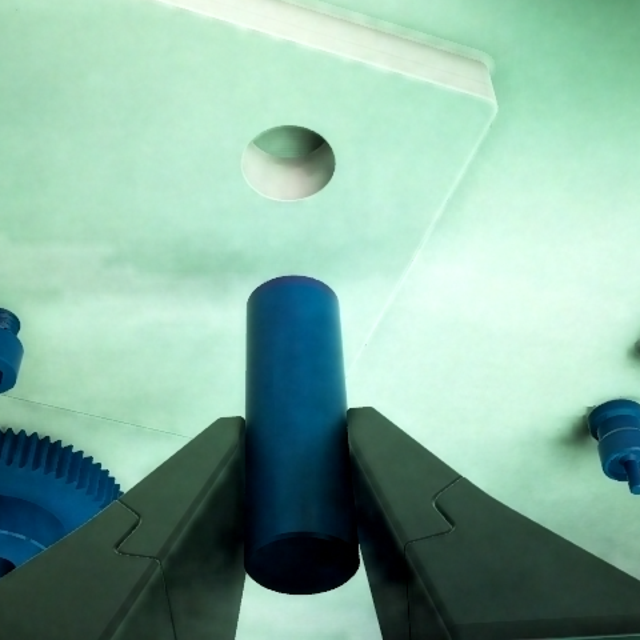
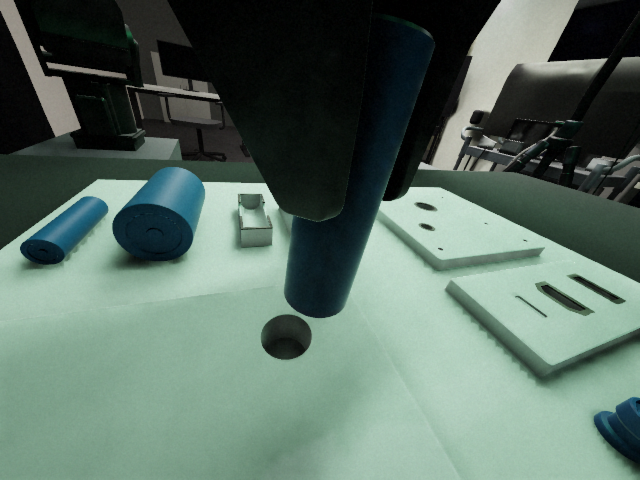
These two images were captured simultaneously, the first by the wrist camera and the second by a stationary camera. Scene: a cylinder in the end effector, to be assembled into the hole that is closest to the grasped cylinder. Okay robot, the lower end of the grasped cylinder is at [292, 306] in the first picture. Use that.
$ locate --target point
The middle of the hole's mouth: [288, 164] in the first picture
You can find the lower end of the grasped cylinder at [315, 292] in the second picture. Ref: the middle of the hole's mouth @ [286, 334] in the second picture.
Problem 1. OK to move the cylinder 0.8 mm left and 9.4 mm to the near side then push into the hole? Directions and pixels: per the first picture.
Yes. It's already straight, so go ahead.
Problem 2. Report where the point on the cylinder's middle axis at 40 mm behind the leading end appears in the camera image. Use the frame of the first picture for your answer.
[299, 509]
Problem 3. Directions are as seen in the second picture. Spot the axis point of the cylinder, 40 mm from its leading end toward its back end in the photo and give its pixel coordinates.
[358, 109]
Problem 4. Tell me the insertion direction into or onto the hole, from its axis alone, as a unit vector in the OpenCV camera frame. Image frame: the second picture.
[-0.14, 0.84, 0.52]
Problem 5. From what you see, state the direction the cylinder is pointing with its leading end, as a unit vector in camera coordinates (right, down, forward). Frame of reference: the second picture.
[-0.17, 0.83, 0.53]
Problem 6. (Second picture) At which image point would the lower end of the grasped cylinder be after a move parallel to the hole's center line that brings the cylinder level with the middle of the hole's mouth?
[304, 356]
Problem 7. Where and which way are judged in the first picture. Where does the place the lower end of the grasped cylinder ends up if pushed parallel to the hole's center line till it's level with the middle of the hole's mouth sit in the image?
[292, 205]
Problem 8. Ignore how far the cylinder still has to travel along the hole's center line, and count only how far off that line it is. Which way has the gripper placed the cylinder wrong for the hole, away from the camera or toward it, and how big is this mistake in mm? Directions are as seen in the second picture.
Toward the camera, 6.8 mm.
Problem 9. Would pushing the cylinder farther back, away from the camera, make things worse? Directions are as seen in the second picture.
No
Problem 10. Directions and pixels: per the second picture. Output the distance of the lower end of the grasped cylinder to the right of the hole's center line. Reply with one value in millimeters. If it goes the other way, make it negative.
6.6
